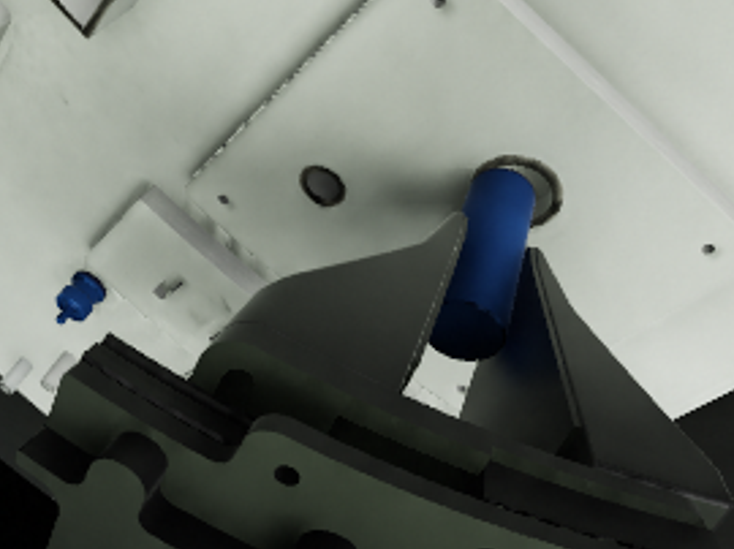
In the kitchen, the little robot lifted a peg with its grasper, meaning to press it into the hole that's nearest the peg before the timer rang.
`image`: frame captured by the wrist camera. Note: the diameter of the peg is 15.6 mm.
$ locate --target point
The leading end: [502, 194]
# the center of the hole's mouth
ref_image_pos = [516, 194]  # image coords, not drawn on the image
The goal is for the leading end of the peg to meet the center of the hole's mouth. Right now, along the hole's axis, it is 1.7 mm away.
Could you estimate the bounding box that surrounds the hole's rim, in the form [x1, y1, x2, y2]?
[480, 165, 552, 222]

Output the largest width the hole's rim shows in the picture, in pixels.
72 px

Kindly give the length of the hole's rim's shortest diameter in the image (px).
56 px

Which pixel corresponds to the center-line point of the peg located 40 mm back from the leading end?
[471, 302]

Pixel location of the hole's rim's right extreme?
[552, 202]

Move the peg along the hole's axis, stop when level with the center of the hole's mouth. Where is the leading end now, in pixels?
[503, 190]

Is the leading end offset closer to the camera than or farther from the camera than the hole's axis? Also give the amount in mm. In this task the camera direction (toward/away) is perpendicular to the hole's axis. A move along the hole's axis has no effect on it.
Closer, 0.3 mm

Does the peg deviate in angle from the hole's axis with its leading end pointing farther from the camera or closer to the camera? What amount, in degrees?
Farther, 5 degrees

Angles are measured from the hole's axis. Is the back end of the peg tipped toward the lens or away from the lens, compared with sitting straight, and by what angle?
Toward the lens, 5°

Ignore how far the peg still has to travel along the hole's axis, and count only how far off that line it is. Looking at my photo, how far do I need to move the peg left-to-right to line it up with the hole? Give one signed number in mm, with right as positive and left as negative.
+3.2 mm

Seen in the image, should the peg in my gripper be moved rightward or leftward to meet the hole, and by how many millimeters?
Rightward, 3.2 mm

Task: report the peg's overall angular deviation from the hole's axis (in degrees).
5 degrees
